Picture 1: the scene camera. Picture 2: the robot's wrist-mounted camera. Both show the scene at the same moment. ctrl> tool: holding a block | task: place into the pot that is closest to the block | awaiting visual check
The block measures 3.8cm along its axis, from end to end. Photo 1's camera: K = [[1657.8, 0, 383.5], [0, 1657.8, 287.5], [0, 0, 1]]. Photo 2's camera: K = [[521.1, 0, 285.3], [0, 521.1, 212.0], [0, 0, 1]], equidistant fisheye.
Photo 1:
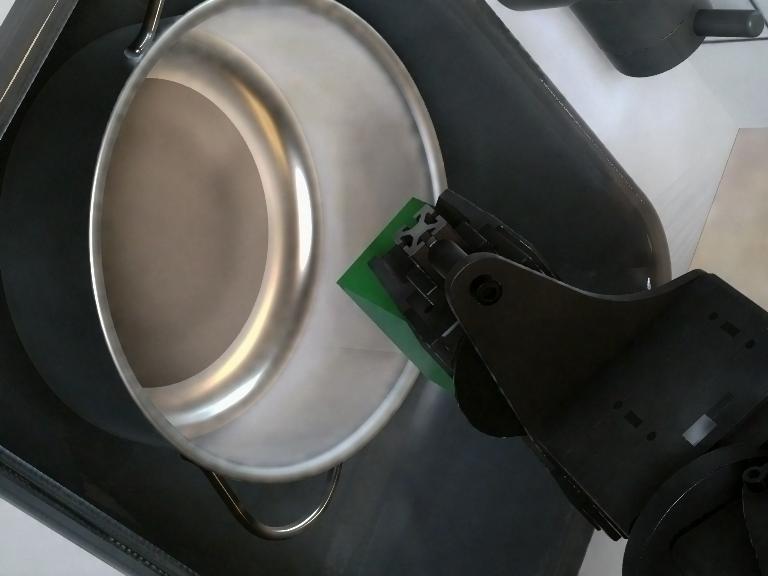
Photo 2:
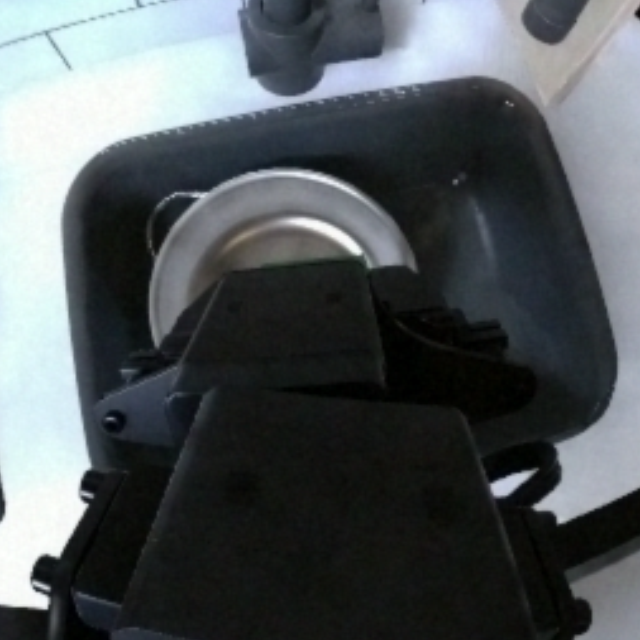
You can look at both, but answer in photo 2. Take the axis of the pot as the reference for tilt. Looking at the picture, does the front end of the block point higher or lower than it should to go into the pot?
higher
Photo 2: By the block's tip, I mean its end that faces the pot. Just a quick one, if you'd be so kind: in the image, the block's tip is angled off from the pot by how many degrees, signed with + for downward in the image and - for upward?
-21°
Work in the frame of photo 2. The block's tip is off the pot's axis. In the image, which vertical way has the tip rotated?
Up
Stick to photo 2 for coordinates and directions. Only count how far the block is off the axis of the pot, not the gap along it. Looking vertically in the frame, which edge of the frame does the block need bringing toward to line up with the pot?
The top edge
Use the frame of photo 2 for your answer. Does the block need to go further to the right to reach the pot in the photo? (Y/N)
N
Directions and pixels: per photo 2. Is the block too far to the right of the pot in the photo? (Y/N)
Y
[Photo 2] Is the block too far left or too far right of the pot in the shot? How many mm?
Right, 14 mm
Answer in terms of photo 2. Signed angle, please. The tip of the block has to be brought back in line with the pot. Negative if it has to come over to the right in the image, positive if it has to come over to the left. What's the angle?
3°
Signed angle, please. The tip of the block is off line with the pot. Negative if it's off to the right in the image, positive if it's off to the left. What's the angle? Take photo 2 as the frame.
-3°
